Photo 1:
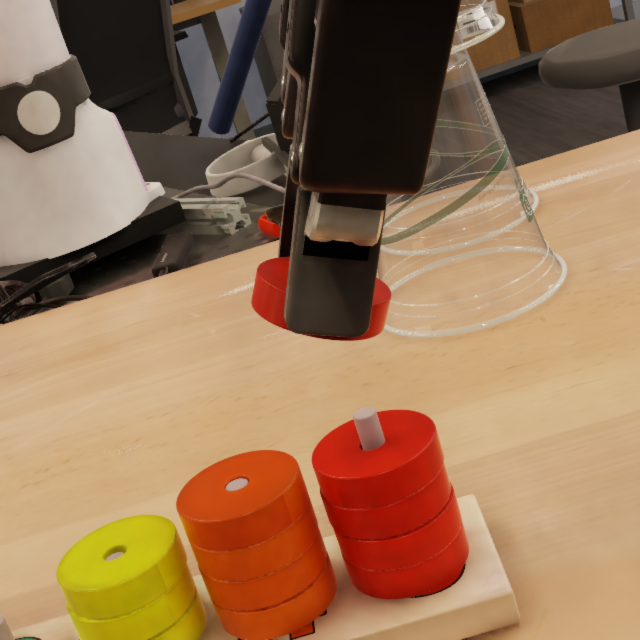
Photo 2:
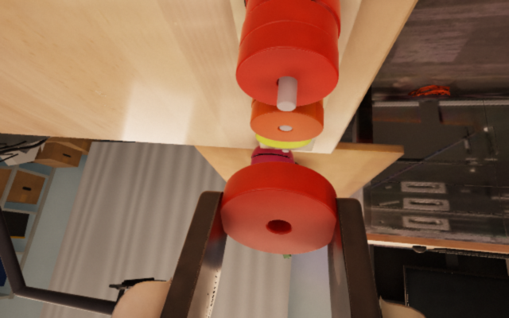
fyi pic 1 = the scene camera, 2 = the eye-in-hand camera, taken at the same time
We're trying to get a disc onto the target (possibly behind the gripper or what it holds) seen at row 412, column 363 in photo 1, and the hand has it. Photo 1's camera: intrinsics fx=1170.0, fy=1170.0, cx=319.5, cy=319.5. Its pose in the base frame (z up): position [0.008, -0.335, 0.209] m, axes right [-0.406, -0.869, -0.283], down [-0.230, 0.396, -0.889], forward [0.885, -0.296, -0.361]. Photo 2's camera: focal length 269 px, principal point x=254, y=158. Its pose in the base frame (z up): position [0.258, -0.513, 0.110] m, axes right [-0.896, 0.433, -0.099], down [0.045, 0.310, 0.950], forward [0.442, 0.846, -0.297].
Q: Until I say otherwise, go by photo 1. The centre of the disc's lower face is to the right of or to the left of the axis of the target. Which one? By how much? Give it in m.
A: 0.0040 m left

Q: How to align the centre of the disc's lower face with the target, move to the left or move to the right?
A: Right

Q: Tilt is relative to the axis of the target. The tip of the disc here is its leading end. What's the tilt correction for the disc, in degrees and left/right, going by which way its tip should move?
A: 27° right
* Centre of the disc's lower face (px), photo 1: x=317, y=314
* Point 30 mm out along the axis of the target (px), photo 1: x=334, y=317
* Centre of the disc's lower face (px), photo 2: x=279, y=199
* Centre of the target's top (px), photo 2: x=286, y=107
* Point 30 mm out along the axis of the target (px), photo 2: x=280, y=191
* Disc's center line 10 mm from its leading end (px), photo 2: x=277, y=226
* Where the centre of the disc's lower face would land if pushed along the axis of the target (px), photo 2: x=285, y=112
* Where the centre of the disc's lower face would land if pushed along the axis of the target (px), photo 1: x=350, y=415
